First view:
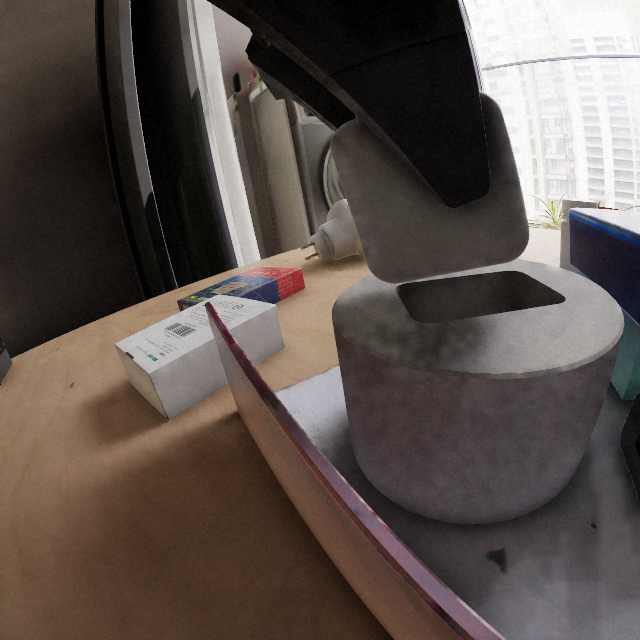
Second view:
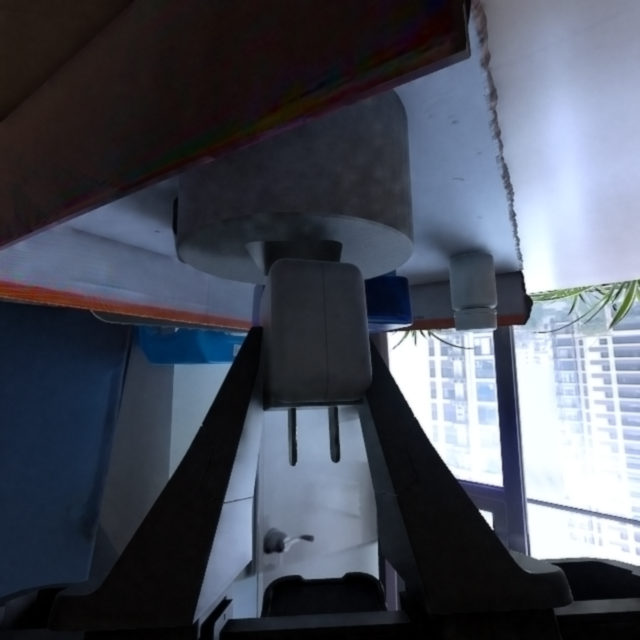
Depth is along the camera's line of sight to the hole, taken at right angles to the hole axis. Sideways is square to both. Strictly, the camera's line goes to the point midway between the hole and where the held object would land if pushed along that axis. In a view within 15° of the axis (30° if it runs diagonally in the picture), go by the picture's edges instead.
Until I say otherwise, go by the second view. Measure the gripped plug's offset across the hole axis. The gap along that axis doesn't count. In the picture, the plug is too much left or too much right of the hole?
Too much right
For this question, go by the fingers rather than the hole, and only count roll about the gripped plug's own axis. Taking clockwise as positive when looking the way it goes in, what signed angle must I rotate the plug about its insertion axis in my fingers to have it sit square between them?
-14.5°
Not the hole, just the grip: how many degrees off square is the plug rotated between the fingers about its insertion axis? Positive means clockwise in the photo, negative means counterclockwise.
14.5°
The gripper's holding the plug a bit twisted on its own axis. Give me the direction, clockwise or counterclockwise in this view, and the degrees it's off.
Clockwise, 14.5°
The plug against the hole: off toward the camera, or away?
toward the camera
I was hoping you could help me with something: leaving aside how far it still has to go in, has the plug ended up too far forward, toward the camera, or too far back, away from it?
forward
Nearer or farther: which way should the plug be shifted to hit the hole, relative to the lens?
Farther
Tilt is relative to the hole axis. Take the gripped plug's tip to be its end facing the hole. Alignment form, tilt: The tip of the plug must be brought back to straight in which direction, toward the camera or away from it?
The tip must be brought back 8.8° toward the camera.
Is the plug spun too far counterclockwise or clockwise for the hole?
Clockwise
